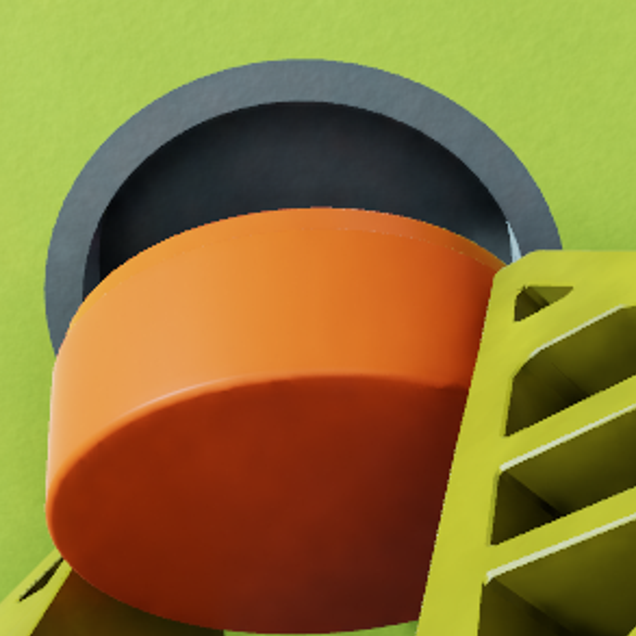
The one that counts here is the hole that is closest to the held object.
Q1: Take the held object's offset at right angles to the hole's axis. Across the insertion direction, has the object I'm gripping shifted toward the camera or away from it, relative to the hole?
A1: It has shifted toward the camera.

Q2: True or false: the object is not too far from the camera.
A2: True

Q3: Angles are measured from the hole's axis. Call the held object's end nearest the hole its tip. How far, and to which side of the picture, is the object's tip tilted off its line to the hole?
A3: 5° to the left

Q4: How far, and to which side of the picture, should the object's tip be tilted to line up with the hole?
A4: 5° to the right

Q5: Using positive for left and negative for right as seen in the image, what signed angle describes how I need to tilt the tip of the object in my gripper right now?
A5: -5°

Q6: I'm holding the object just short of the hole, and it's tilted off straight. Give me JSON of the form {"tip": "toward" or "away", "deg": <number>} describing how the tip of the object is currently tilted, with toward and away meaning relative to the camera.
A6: {"tip": "toward", "deg": 24}

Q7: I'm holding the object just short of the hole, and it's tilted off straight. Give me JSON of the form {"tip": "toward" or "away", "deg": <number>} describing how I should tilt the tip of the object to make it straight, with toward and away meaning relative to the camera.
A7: {"tip": "away", "deg": 24}

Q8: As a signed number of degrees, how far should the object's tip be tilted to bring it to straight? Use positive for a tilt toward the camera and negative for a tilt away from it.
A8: -24°
